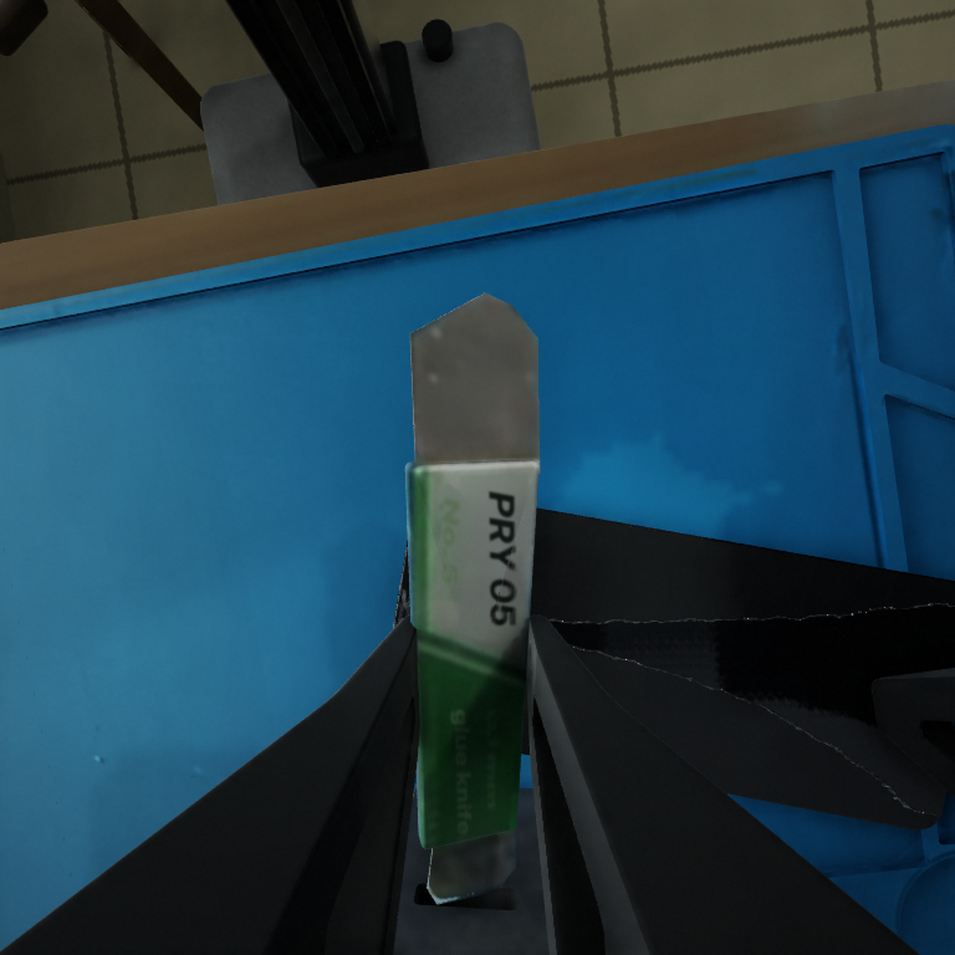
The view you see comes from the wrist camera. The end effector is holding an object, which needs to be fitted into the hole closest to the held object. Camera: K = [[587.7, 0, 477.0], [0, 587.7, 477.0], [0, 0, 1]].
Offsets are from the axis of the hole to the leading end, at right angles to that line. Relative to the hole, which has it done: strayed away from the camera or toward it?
toward
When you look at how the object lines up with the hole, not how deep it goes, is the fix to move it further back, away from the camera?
Yes
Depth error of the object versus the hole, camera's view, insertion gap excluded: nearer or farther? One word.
nearer
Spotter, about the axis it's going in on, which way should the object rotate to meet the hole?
Clockwise
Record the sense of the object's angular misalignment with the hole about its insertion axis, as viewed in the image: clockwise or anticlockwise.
anticlockwise
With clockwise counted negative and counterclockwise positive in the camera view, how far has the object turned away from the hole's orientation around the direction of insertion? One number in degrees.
+22°
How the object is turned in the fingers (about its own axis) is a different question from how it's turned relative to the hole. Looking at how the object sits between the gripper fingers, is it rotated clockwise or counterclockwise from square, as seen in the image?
Counterclockwise
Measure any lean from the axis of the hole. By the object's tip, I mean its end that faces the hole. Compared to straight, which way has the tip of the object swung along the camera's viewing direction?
Away from the camera
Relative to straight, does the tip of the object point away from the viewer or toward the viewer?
away
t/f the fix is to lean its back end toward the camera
false
